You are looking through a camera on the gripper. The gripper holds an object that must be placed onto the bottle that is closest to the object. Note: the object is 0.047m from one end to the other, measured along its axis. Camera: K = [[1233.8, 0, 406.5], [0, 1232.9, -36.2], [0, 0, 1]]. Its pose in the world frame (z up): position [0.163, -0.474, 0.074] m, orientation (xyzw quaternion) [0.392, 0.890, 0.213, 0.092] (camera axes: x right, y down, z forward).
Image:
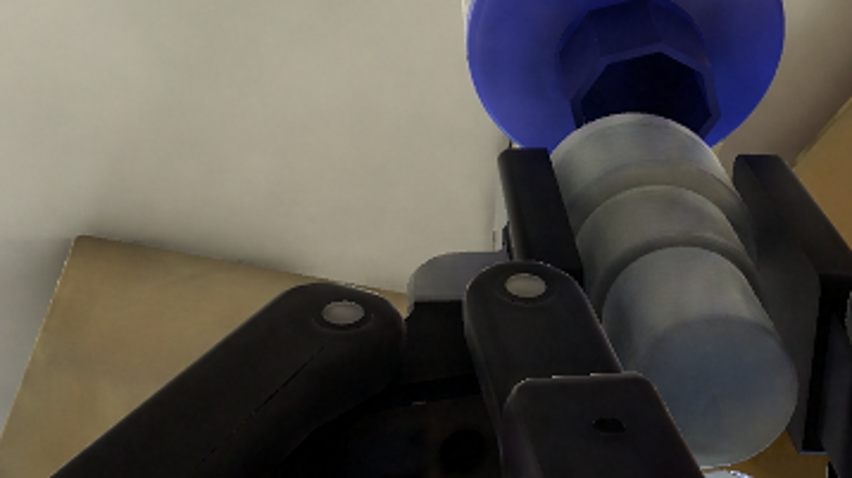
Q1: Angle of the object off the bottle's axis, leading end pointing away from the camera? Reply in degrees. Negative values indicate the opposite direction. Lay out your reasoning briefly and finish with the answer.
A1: If it were straight, the object would be seen about 39° from end-on
It's seen about 25° from end-on
Its back end leans 39 - 25 = 14° closer to the camera, so its leading end points farther from the camera
So: 14
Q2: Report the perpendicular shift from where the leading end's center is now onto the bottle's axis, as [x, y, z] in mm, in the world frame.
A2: [-8.4, -2.8, 0.0]
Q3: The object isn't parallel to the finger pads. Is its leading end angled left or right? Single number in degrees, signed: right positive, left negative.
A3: 0
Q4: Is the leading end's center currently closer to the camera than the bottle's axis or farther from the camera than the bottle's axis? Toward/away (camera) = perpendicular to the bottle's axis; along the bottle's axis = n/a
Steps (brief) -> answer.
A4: Leading end at (629, 206), bottle at (645, 109)
Gap along the axis ≈ 11.9 mm
Pushed straight on, it lands at (616, 155)
Its miss has a component of 37.1 px farther from the camera
Scale that way ≈ 5.61 px/mm
Offset = 37.1 / 5.61 = 6.6 mm
So: Farther
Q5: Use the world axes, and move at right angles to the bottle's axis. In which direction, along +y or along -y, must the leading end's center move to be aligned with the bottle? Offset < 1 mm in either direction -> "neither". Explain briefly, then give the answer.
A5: Move right ≈ 5.9 mm, along [-0.87, 0.50, 0.00]
Move farther from the camera ≈ -6.6 mm, along [0.50, 0.87, 0.00]
y: 5.9 × 0.5 + -6.6 × 0.87 = -2.8 mm
So: -y
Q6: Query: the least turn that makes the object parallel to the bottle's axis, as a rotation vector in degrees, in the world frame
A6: [-10, 11, 0]
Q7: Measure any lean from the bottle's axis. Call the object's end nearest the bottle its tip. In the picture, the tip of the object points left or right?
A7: left
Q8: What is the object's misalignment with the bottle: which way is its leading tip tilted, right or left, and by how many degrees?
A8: Left, 4 degrees
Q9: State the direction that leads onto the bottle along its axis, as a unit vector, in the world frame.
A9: [0.00, 0.00, -1.00]
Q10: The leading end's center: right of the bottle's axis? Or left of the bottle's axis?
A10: Left
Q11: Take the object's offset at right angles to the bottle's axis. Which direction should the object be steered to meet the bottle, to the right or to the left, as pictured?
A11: It should be steered to the right.
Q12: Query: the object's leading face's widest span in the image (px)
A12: 198
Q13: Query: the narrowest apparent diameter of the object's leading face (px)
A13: 182
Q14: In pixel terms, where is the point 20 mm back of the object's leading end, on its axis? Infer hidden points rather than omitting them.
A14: (657, 270)
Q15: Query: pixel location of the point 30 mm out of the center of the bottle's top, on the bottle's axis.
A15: (688, 245)
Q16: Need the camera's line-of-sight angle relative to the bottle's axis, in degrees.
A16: 35
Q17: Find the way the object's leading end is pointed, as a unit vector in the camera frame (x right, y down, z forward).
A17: [0.00, -0.21, 0.98]
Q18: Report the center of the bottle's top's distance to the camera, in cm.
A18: 18.3 cm
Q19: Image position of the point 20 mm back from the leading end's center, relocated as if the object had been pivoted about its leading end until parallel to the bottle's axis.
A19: (655, 306)
